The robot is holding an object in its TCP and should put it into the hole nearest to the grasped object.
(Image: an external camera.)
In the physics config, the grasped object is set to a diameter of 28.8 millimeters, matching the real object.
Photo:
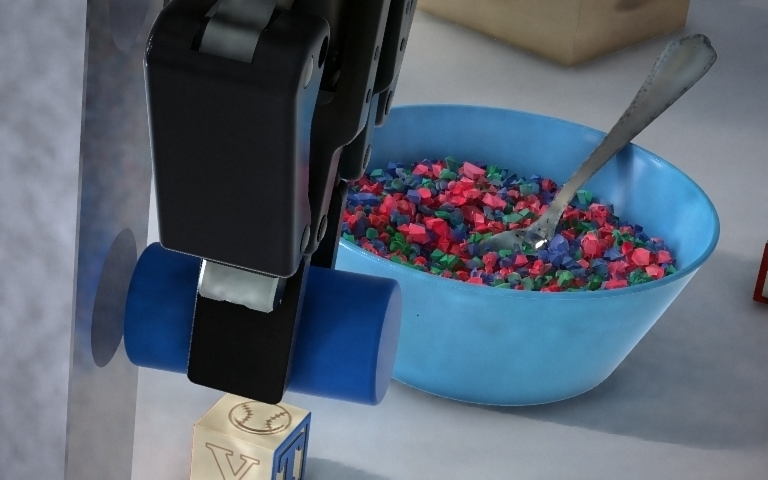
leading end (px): [143, 302]
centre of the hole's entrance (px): [114, 297]
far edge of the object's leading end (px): [161, 306]
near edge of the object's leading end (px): [124, 299]
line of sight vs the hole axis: 75.0 degrees
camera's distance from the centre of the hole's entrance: 39.3 cm
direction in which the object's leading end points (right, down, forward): [-0.97, -0.15, 0.17]
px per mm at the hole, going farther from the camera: 1.1
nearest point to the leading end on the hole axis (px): [142, 303]
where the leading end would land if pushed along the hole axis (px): [115, 297]

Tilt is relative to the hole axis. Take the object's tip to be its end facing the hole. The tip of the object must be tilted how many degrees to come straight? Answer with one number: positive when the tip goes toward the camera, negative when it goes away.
+3.3°

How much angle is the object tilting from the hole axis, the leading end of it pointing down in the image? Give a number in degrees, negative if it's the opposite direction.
1.5

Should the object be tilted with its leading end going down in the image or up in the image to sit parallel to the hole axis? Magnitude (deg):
up, 1.5 degrees
